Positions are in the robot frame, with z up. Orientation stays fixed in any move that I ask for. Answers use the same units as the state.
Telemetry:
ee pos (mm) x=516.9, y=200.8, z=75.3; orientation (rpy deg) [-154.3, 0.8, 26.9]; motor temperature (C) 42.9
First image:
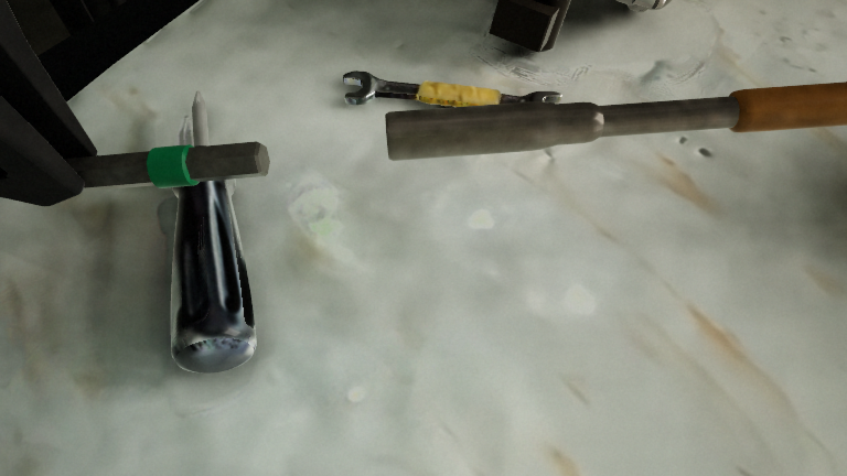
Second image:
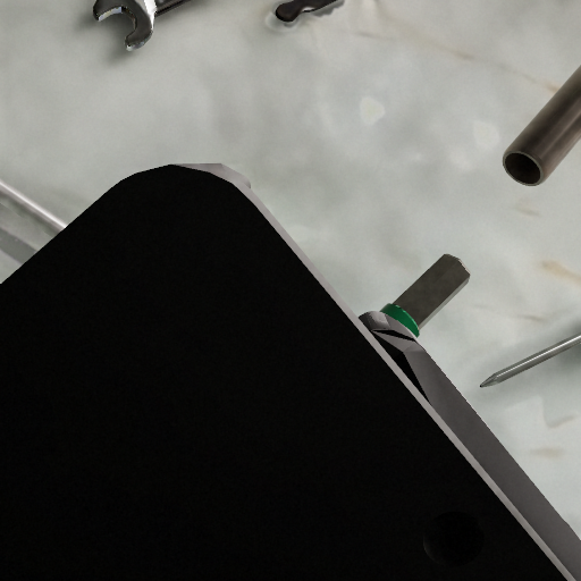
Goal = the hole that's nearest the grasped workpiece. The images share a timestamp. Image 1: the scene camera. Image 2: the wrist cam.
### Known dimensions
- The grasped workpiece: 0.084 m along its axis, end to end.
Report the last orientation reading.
[-154.3, 0.8, 26.9]
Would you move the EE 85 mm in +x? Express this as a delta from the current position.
x=85.0, y=0.0, z=0.0
